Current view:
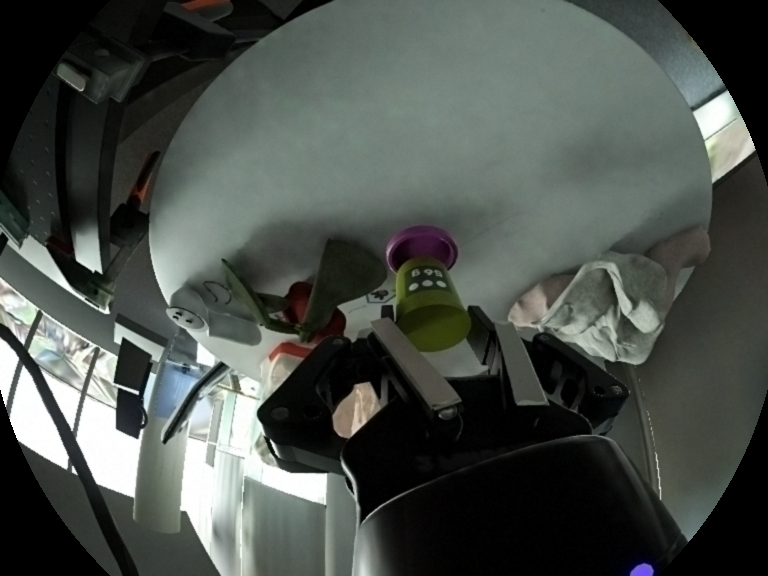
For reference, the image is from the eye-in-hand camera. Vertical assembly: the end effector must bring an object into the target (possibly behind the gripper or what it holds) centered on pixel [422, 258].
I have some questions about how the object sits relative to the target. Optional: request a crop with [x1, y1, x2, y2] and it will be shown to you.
[300, 210, 490, 400]
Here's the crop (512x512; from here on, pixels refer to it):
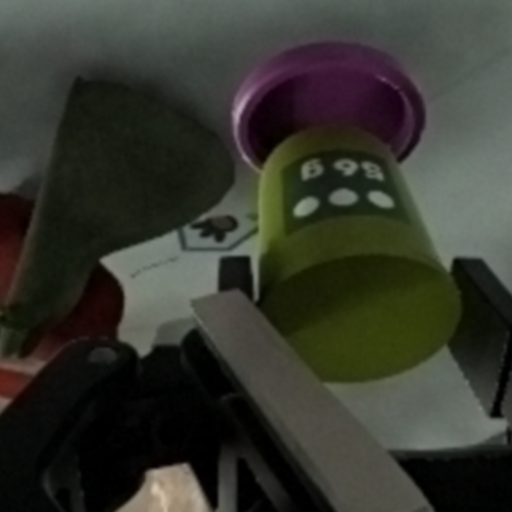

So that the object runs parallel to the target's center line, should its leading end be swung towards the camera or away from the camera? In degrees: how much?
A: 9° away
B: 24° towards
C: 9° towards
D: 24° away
C

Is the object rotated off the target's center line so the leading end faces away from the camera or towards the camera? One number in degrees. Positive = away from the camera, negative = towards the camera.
9

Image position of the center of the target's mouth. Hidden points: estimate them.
(331, 131)

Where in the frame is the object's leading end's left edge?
(260, 186)

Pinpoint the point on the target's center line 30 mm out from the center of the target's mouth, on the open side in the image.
(341, 225)

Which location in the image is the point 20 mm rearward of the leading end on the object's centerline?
(337, 231)

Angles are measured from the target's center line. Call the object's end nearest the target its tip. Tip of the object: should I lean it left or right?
Right.

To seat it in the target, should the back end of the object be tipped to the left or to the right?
left

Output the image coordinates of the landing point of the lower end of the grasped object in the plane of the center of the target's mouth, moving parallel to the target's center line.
(327, 163)

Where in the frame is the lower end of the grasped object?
(329, 177)

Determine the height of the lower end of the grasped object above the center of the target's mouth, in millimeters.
5.0

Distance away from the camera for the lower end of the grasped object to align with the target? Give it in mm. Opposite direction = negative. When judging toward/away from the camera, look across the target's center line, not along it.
-12.8

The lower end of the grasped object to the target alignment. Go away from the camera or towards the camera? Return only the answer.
towards

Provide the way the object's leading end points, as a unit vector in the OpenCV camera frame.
[0.00, -0.69, 0.72]
